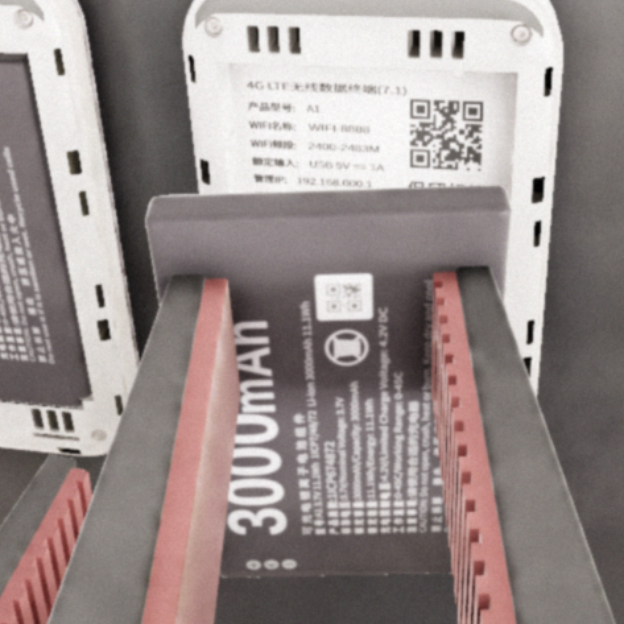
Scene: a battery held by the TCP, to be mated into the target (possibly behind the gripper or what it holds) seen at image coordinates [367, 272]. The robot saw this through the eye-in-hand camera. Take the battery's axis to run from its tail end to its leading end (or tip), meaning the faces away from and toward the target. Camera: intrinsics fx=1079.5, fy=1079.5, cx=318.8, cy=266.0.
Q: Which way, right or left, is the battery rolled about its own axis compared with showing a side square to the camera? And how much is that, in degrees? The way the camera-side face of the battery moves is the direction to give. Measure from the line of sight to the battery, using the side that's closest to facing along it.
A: Left, 1°

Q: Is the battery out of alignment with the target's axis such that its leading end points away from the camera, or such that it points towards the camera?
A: Towards

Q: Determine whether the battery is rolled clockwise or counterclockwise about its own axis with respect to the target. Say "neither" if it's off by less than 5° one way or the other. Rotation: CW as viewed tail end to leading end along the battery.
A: neither

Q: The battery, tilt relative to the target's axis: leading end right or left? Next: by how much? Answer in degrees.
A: Left, 12°

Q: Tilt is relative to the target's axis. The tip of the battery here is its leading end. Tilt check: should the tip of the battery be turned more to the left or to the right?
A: right

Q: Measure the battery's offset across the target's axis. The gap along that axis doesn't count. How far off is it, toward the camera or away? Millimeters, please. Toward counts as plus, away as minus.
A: -2.7 mm

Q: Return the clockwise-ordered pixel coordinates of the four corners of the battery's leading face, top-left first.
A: [149, 193], [507, 181], [479, 543], [207, 549]

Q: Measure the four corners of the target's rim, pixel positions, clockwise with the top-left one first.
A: [214, 59], [521, 69], [498, 453], [249, 428]

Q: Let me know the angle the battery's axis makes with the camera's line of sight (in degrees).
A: 44°

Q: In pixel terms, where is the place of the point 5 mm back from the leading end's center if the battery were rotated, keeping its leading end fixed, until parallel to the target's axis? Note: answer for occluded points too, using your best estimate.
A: [330, 411]

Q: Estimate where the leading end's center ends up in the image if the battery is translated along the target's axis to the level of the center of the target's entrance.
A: [368, 285]
